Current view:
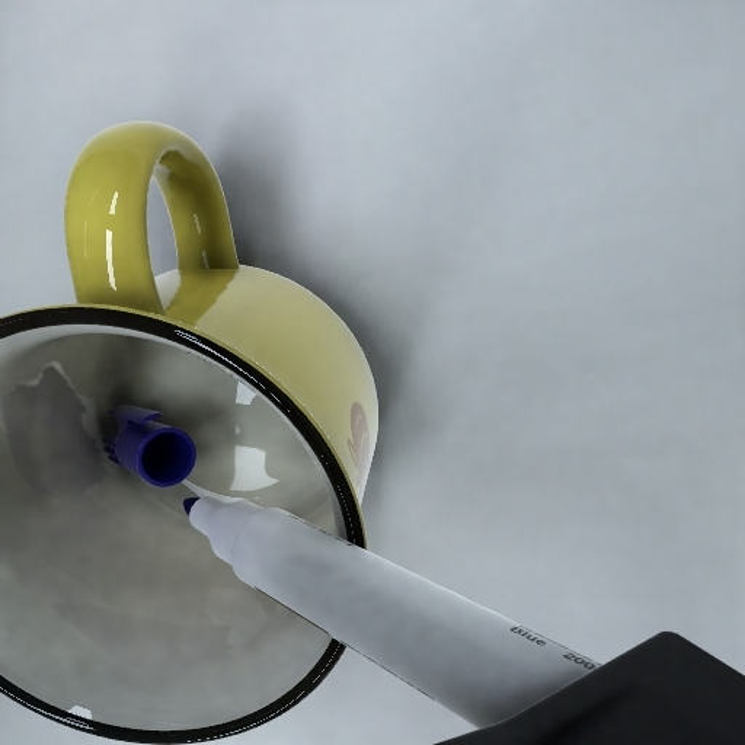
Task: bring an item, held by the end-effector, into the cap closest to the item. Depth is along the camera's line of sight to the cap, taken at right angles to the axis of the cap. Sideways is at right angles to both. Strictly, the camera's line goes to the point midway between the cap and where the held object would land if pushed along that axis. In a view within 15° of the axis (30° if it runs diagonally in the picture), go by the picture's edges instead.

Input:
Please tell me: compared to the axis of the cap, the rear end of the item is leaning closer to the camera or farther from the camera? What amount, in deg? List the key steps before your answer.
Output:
If it were straight, the item would be seen about 23° from end-on
It's seen about 37° from end-on
Its rear end leans 37 - 23 = 14° farther from the camera, so its leading end points closer to the camera
Answer: 14° farther
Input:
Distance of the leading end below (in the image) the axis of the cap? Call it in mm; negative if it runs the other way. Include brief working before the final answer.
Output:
Leading end at (185, 502), cap at (167, 457)
Gap along the axis ≈ 25.6 mm
Pushed straight in, it lands at (151, 481)
Its miss has a component of 29.1 px down in the image
Scale that way ≈ 4.02 px/mm
Offset = 29.1 / 4.02 = 7.2 mm
Answer: 7.2
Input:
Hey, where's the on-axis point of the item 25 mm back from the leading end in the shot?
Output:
(252, 539)
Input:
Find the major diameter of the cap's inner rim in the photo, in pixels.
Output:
52
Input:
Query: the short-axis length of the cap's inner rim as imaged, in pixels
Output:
48
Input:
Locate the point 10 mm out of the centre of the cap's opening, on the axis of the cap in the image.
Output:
(180, 463)
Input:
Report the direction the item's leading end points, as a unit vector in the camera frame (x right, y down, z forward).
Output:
[-0.73, -0.16, 0.66]
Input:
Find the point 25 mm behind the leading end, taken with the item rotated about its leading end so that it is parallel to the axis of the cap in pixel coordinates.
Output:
(229, 528)
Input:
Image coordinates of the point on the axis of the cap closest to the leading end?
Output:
(203, 473)
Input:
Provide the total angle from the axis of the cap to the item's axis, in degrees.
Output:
14
